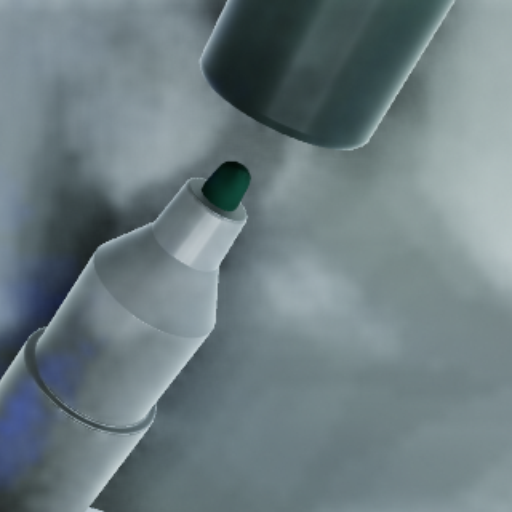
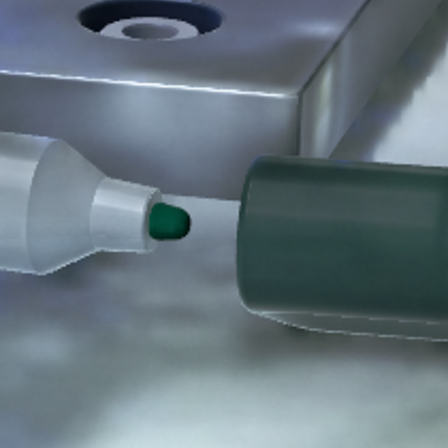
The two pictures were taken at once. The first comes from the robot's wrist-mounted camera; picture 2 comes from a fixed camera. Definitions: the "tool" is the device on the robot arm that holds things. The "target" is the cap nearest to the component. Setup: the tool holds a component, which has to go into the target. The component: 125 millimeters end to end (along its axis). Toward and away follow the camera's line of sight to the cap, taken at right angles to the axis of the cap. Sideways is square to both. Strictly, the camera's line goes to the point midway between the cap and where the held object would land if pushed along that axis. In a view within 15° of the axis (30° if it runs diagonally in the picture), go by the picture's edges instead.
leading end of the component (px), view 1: x=241, y=166
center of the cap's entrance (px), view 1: x=282, y=101
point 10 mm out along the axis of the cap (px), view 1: x=232, y=194
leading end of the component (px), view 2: x=189, y=225
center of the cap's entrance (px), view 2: x=252, y=232
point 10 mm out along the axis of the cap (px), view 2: x=161, y=225
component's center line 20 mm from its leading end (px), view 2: x=17, y=202
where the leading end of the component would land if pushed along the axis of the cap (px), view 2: x=253, y=230
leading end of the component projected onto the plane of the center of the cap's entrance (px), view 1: x=277, y=99
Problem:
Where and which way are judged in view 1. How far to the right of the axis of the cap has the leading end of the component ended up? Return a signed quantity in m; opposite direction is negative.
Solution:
-0.001
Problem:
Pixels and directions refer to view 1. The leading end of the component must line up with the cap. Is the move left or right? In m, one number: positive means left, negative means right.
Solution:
-0.001
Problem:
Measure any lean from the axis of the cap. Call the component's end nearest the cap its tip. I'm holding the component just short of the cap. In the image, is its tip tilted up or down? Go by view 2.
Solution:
Down
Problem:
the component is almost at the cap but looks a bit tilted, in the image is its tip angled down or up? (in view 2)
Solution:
its tip is angled down.
